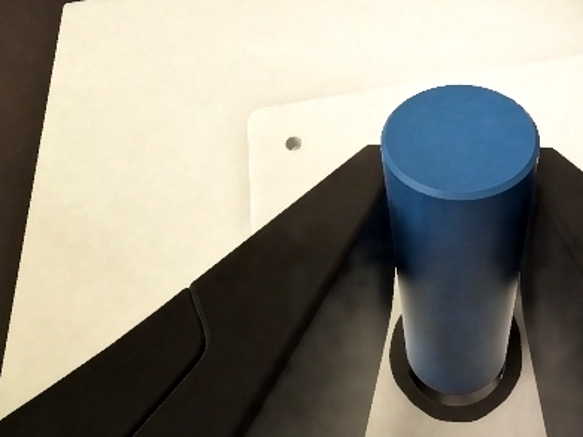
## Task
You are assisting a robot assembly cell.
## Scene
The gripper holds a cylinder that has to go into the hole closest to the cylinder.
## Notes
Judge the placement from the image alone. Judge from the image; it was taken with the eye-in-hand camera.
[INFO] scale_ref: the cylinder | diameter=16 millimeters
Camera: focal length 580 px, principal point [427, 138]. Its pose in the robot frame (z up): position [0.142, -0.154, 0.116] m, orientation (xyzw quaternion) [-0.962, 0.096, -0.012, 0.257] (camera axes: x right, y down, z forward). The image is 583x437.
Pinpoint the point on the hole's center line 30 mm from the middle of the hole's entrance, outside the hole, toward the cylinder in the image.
[459, 304]

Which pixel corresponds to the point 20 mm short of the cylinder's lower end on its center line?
[457, 281]

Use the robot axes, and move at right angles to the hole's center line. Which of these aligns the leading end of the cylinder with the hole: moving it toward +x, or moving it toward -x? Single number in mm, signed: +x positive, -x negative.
0.0

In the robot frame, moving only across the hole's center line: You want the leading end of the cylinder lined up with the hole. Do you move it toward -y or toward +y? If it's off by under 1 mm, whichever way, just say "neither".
neither

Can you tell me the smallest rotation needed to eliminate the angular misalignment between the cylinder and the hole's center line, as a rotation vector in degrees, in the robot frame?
[14, -3, 0]

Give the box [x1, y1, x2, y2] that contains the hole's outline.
[404, 298, 507, 406]

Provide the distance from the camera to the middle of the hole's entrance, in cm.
10.3 cm

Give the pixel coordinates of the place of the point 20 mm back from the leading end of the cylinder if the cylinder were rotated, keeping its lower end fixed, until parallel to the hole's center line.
[458, 316]

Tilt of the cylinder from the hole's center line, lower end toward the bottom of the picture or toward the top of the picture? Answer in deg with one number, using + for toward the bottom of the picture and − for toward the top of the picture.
14

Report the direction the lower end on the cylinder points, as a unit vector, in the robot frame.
[-0.04, -0.24, -0.97]

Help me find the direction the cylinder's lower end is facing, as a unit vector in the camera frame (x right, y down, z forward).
[0.03, 0.69, 0.72]

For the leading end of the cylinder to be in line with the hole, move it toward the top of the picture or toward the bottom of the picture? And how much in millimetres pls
down, 0.1 mm

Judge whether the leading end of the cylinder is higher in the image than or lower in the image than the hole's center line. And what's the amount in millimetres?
higher, 0.1 mm

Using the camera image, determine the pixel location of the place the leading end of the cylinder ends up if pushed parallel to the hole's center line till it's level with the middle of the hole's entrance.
[455, 348]

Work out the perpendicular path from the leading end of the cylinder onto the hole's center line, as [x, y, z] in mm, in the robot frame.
[0.0, -0.1, 0.0]

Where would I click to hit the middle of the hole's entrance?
[455, 349]

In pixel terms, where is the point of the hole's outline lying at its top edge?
[454, 297]

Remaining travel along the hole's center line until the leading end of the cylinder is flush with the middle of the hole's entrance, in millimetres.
Can't tell exactly when looking along the axis: about 0 to 9 mm. A side view would settle it.

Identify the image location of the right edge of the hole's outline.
[507, 349]

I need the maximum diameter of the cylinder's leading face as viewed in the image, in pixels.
100 px

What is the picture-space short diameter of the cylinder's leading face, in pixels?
96 px

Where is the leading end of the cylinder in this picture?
[456, 345]

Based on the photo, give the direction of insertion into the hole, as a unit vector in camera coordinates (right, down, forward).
[0.03, 0.50, 0.87]

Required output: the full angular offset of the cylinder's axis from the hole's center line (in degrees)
14°
